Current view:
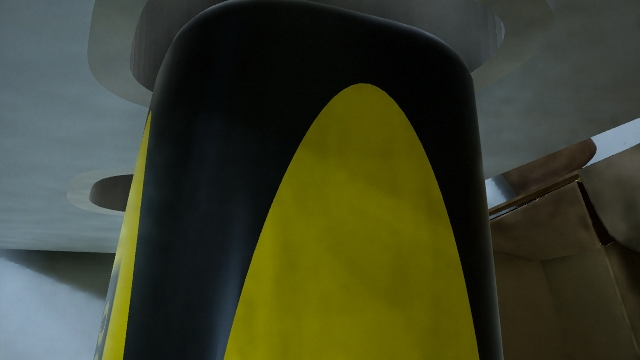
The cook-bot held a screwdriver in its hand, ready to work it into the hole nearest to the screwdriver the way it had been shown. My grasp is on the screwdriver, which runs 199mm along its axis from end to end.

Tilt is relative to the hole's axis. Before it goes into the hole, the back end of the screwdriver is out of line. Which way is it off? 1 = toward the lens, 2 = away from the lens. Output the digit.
1

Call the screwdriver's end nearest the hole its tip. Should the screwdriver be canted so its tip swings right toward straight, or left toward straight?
Left

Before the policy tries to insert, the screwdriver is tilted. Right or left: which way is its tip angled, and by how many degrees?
Right, 4 degrees

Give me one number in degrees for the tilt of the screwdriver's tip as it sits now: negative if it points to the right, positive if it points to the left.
-4°

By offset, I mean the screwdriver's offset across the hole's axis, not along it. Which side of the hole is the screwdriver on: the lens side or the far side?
the lens side
